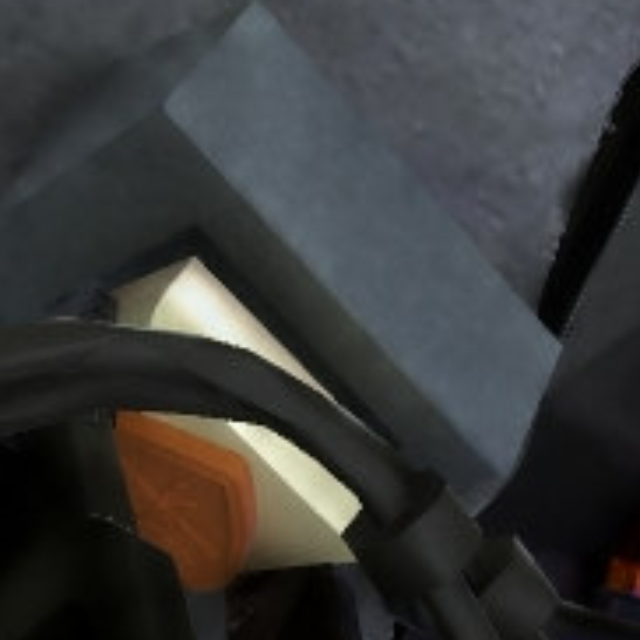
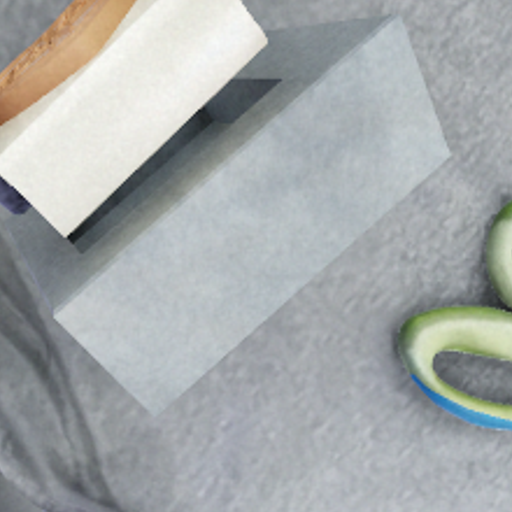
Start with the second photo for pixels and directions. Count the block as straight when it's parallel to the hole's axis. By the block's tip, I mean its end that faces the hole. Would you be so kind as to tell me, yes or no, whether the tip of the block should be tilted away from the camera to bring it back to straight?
No
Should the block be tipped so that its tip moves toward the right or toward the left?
Its tip should move toward the left.
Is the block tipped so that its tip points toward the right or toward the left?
Its tip points toward the right.
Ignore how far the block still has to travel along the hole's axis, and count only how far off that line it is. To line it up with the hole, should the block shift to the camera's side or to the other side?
the other side
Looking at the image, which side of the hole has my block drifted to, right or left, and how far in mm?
Right, 1.2 mm
